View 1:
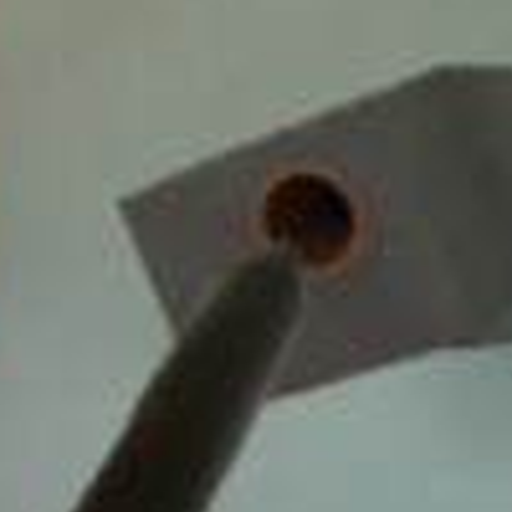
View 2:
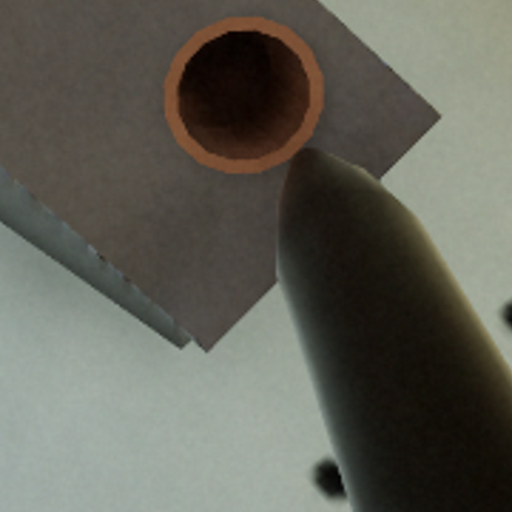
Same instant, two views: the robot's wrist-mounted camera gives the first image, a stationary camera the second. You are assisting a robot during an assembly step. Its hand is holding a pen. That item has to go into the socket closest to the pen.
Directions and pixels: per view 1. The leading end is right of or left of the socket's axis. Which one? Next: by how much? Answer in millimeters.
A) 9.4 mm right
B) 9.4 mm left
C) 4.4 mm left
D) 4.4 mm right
D
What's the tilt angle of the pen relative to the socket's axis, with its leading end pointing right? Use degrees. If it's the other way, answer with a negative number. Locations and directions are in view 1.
-11
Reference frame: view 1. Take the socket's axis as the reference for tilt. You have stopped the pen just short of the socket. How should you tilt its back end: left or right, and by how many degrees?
Left, 11°
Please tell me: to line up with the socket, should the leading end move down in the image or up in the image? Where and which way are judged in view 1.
down
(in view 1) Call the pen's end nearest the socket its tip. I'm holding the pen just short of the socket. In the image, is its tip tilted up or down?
Up
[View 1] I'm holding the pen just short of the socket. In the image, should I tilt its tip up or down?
Down
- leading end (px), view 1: (287, 250)
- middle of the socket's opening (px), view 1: (308, 221)
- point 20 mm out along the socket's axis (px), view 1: (247, 260)
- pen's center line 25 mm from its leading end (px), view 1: (239, 334)
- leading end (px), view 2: (308, 164)
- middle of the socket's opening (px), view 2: (243, 96)
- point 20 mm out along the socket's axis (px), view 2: (281, 127)
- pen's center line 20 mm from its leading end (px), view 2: (358, 270)
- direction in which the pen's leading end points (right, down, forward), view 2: [0.06, -0.39, 0.92]
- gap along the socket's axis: 17.7 mm
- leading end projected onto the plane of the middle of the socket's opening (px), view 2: (271, 131)
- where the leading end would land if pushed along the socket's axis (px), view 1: (339, 215)
